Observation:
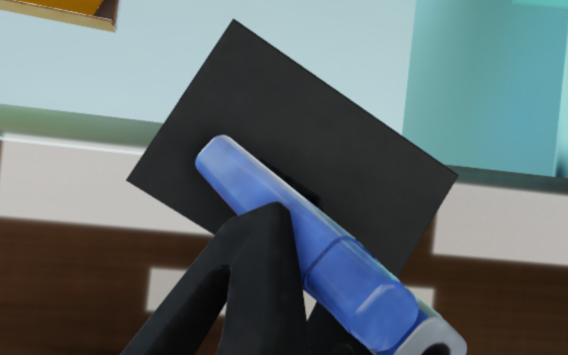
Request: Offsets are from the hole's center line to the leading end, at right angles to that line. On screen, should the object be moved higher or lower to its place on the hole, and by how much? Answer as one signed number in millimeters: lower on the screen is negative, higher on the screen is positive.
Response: -7.1 mm
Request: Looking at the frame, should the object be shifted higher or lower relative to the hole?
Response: Lower
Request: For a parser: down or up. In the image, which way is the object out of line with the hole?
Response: up
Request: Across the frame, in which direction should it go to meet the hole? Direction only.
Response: right
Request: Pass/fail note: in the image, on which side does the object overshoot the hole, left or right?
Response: Left
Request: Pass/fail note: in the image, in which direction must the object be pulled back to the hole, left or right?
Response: Right
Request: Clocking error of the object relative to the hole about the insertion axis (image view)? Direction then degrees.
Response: CW 9 deg
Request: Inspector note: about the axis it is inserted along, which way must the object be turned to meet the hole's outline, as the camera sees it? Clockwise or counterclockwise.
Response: counterclockwise
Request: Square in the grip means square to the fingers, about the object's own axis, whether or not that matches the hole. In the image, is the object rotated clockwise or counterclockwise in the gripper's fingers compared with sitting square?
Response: clockwise
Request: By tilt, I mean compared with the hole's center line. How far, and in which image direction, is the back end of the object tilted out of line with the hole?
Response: 14° to the right
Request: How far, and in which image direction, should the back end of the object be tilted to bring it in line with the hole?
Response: 14° to the left
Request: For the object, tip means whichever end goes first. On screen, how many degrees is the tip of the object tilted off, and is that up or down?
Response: 17°, up
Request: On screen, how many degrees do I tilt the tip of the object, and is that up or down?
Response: 17°, down
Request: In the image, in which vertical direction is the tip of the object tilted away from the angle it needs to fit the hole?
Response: Up
